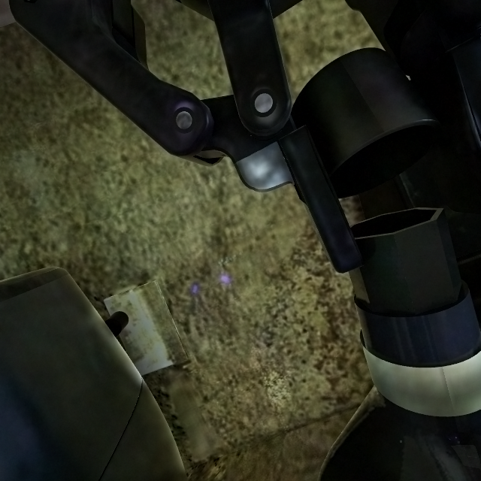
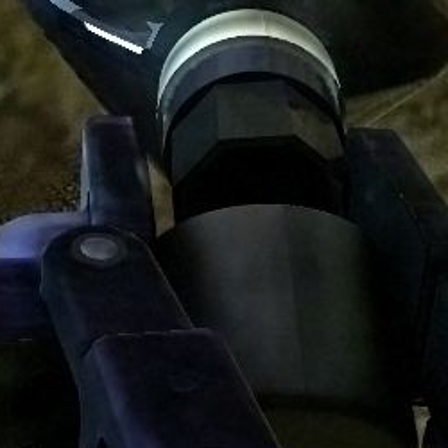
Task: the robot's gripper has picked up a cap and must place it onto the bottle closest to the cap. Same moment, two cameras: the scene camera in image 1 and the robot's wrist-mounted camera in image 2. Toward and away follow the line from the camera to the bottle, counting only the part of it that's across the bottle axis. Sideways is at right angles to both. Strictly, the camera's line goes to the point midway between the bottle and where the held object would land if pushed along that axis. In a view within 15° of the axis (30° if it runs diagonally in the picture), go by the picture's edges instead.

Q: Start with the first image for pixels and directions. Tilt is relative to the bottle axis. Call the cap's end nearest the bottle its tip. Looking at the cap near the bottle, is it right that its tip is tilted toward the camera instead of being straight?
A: Yes
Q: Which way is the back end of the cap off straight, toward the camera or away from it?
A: Away from the camera, by 24°.
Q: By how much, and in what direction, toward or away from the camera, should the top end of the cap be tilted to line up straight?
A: 24° toward the camera
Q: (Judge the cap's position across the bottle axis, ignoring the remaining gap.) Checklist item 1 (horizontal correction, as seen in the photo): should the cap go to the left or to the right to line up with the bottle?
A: Left
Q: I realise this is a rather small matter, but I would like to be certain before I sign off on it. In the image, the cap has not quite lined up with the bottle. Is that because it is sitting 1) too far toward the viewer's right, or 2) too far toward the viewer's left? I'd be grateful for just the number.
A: 1
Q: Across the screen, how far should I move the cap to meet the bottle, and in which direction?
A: 1 mm to the left
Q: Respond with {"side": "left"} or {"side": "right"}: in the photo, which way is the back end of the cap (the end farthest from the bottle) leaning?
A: {"side": "left"}
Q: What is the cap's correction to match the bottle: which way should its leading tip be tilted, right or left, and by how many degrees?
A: Left, 12 degrees
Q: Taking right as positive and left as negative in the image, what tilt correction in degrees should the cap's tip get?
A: -12°
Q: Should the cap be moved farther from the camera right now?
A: No
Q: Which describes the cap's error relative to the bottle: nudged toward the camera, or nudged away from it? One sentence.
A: It's nudged away from the camera.
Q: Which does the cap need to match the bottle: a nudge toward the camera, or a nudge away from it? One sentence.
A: It needs a nudge toward the camera.
